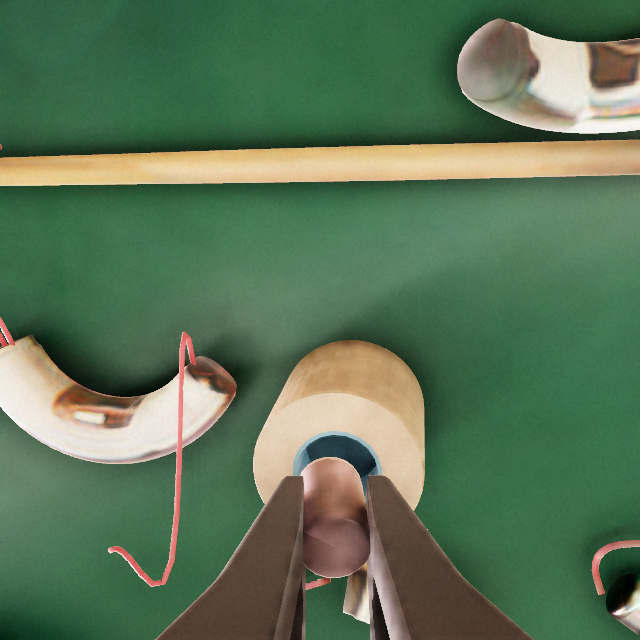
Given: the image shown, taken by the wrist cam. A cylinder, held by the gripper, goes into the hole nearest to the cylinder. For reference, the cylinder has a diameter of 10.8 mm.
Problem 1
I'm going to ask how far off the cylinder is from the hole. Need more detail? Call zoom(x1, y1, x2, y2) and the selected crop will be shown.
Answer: zoom(230, 350, 440, 560)
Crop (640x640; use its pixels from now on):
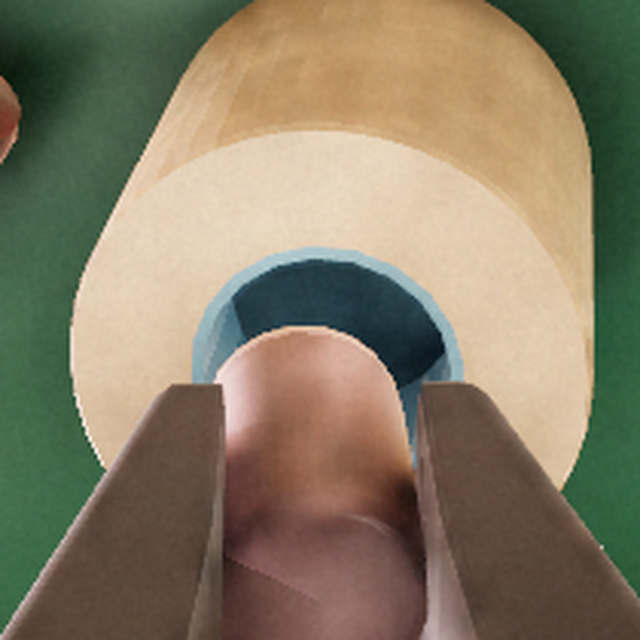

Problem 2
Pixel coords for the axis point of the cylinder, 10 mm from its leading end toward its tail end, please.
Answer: (310, 503)

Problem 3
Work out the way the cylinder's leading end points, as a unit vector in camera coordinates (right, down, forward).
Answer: [-0.03, -0.27, 0.96]

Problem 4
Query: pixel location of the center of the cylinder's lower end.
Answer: (302, 408)

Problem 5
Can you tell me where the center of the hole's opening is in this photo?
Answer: (326, 373)

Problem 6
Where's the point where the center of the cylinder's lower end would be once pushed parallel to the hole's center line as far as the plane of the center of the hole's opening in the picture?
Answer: (323, 325)

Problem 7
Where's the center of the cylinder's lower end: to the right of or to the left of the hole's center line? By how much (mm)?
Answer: 1 mm left

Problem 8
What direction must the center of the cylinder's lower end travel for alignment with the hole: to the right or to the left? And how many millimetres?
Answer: 1 mm right

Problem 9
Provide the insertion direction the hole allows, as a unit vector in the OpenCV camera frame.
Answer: [0.13, -0.26, 0.96]

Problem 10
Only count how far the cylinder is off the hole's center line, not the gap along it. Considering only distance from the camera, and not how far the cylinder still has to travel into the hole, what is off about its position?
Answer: It is too close to the camera

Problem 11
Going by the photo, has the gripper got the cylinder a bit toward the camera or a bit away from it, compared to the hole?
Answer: A bit toward the camera, 3 mm.

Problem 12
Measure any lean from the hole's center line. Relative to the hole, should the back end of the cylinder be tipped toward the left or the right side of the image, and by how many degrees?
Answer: Toward the left side, 9 degrees

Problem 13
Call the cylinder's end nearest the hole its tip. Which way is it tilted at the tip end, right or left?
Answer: left
